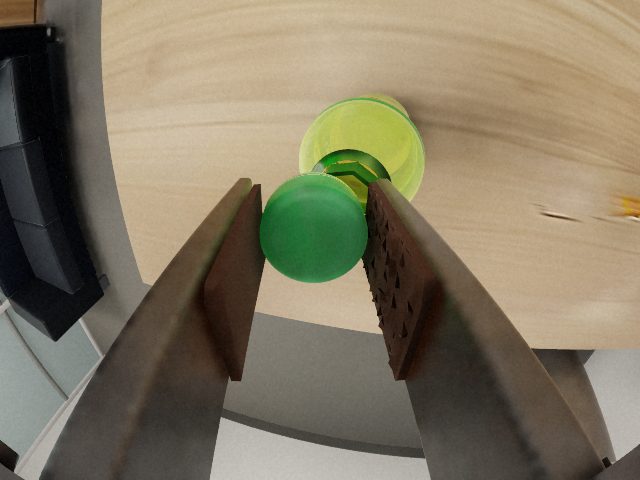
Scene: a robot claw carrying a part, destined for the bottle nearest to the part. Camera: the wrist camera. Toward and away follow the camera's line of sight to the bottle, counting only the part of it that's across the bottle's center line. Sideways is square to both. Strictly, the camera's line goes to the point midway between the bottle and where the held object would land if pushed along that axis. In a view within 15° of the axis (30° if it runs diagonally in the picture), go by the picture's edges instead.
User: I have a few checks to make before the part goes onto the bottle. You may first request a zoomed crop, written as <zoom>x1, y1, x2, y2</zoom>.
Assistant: <zoom>210, 130, 400, 320</zoom>
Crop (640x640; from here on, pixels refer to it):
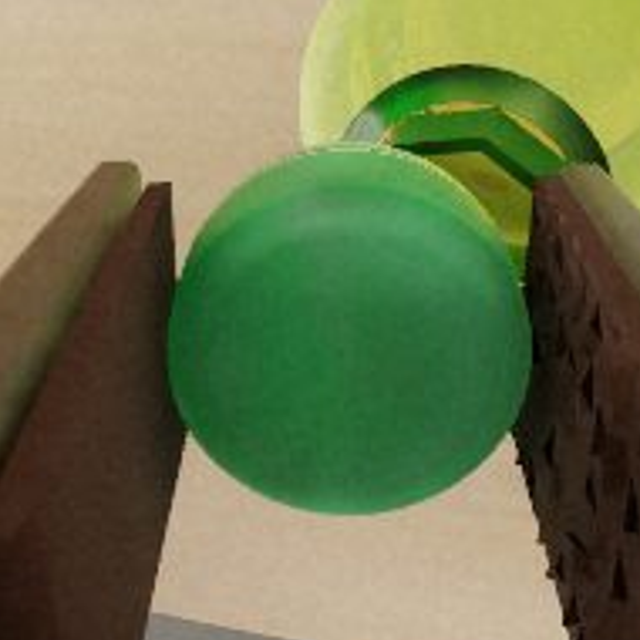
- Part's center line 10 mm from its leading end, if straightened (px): [319, 345]
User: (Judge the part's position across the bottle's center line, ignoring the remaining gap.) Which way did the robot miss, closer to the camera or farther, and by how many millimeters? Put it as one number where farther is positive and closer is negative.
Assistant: +3.5 mm
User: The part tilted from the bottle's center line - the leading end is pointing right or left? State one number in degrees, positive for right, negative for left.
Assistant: -12
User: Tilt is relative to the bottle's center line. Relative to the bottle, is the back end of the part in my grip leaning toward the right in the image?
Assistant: Yes
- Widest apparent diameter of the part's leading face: 318 px
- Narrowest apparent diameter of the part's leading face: 291 px
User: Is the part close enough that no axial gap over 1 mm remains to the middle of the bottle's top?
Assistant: No
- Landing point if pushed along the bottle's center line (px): [375, 249]
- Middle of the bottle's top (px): [451, 252]
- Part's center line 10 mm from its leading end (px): [349, 343]
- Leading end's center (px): [348, 295]
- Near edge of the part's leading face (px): [412, 152]
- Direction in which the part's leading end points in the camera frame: [-0.02, -0.46, 0.89]
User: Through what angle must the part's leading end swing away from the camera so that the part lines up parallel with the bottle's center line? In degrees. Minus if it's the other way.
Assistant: -7
